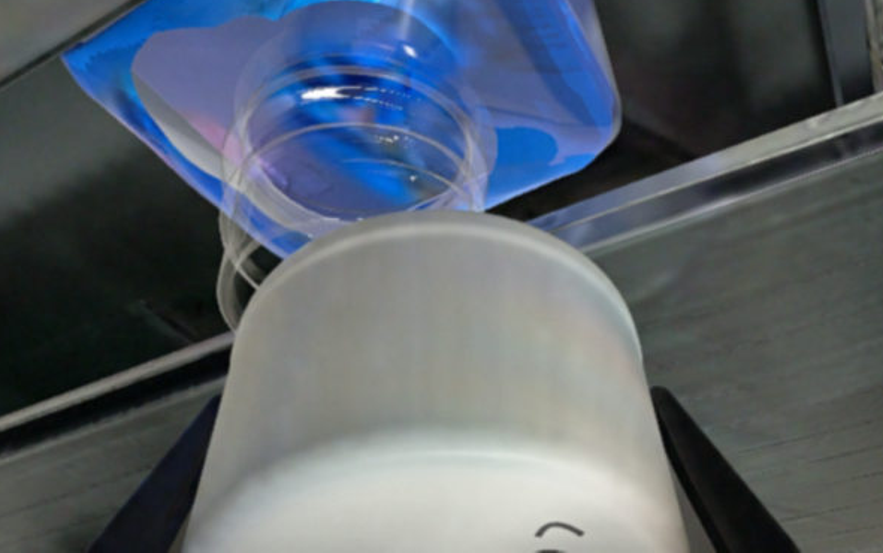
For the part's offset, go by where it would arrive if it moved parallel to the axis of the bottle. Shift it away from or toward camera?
Away

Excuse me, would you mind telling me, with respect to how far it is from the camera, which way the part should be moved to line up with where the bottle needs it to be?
Farther from the camera

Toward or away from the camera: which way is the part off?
Toward the camera

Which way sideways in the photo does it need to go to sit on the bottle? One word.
left

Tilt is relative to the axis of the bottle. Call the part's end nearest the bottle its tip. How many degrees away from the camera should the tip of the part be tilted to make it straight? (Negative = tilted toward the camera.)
-12°

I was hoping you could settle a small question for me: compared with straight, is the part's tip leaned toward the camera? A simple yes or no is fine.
No

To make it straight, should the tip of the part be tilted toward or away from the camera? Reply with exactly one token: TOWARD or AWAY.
TOWARD
